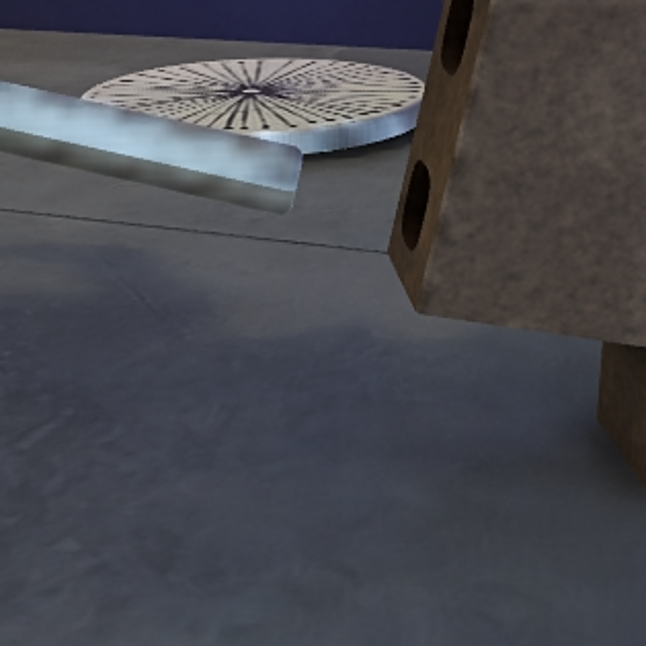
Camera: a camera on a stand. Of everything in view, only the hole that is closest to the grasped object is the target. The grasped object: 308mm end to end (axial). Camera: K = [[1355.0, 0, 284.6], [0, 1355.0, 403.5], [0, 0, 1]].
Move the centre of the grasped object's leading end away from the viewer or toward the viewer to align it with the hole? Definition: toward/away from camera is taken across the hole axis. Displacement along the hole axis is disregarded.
toward

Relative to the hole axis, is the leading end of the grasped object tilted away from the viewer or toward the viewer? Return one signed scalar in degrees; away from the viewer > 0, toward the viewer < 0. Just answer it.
-8

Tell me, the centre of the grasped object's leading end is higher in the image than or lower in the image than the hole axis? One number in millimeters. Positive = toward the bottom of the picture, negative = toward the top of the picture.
-0.5

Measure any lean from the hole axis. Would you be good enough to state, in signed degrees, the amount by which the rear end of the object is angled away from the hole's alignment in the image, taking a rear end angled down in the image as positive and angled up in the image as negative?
-2°

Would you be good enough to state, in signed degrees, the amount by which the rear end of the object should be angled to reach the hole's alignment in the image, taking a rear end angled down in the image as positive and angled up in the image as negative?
+2°
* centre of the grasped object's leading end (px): (297, 182)
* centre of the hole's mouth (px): (415, 205)
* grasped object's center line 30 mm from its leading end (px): (82, 140)
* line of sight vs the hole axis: 77°
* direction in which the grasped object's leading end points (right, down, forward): [0.98, 0.19, 0.03]
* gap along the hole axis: 15.6 mm
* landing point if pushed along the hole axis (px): (407, 200)
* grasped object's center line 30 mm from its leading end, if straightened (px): (79, 147)
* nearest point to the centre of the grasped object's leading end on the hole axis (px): (302, 187)
